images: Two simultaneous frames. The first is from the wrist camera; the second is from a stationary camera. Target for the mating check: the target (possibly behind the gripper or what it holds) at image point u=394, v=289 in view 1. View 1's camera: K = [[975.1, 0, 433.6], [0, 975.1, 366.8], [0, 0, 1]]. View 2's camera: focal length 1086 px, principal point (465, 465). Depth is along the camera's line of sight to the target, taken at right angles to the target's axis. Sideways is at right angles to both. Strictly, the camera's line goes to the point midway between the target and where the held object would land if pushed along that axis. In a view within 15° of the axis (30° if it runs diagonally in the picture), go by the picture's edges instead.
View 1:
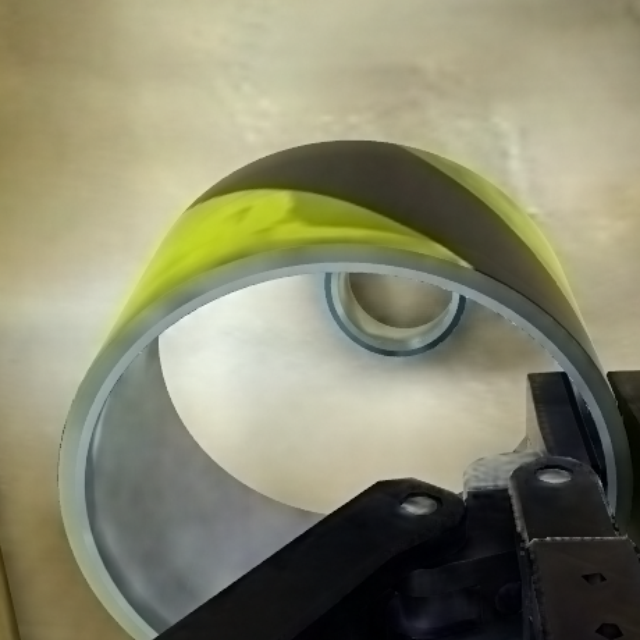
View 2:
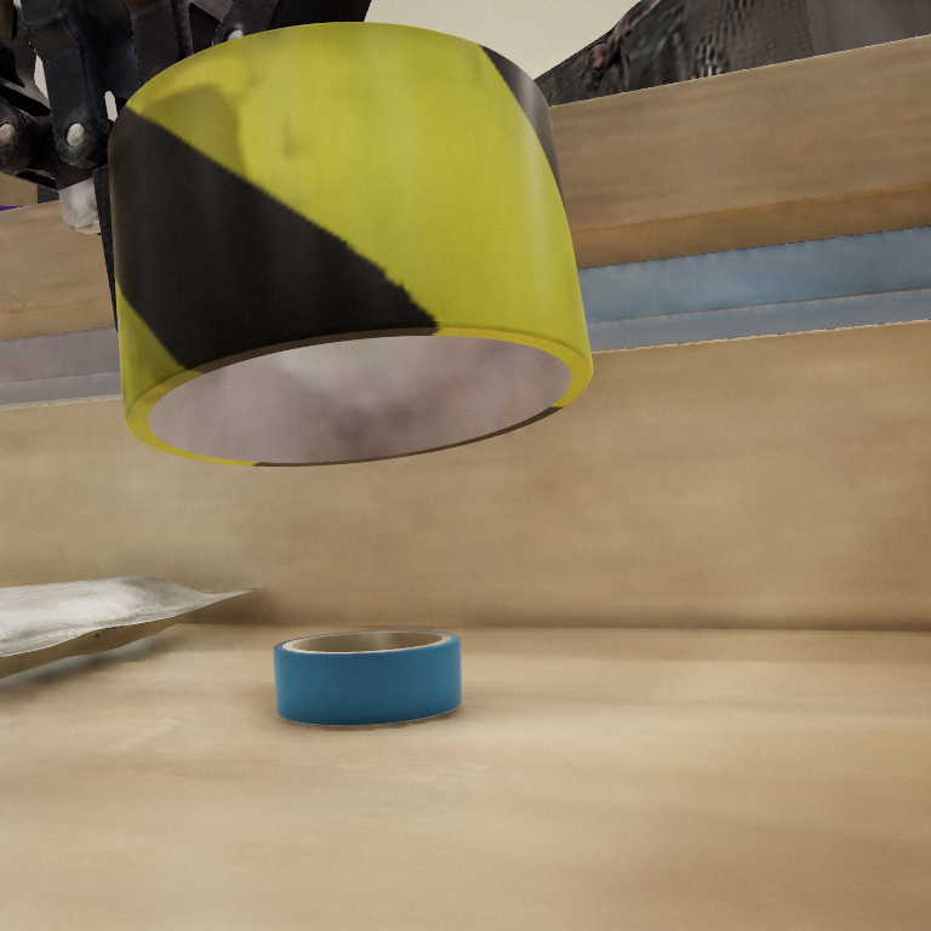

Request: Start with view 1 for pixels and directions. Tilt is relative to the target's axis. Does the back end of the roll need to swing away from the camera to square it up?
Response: No
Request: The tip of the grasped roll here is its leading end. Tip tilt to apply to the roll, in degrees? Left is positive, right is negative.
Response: -12°
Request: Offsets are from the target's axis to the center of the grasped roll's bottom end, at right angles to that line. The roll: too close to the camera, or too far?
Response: Too far
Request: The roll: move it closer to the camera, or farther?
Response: Closer
